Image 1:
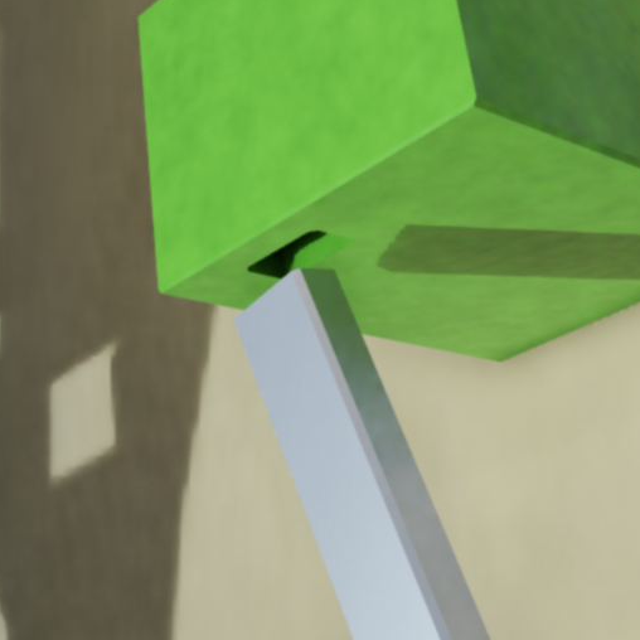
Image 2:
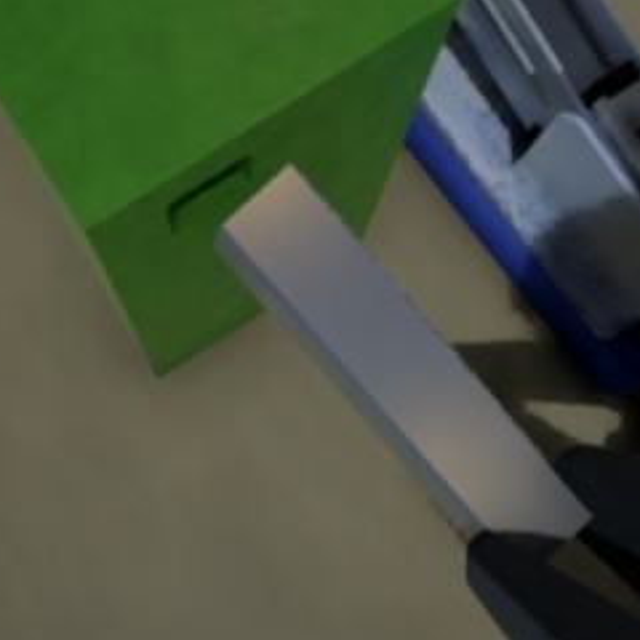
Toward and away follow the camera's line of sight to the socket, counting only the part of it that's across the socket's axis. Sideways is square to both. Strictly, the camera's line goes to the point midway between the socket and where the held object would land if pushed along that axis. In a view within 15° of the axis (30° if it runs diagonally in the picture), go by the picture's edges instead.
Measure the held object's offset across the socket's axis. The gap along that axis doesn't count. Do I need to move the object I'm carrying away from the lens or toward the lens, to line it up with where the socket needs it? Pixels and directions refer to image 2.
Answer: I need to move it away from the lens.
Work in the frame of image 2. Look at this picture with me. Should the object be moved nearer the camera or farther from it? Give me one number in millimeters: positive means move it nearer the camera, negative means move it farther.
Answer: -4 mm
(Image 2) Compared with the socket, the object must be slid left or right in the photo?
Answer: Left
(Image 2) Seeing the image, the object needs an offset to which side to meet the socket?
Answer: The left
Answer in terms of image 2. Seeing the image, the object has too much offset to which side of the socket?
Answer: The right
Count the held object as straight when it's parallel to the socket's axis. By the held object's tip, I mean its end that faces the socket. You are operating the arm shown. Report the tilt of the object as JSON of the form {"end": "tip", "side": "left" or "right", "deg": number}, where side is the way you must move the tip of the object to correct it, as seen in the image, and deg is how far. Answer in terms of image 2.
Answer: {"end": "tip", "side": "right", "deg": 6}
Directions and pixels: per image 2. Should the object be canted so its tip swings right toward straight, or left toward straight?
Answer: Right
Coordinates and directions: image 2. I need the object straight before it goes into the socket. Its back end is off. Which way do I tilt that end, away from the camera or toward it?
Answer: Toward the camera.
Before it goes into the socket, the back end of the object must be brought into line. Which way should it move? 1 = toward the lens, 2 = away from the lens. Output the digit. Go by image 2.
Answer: 1
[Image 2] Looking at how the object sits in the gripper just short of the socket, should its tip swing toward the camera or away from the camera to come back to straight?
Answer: Its tip should swing 12° away from the camera.
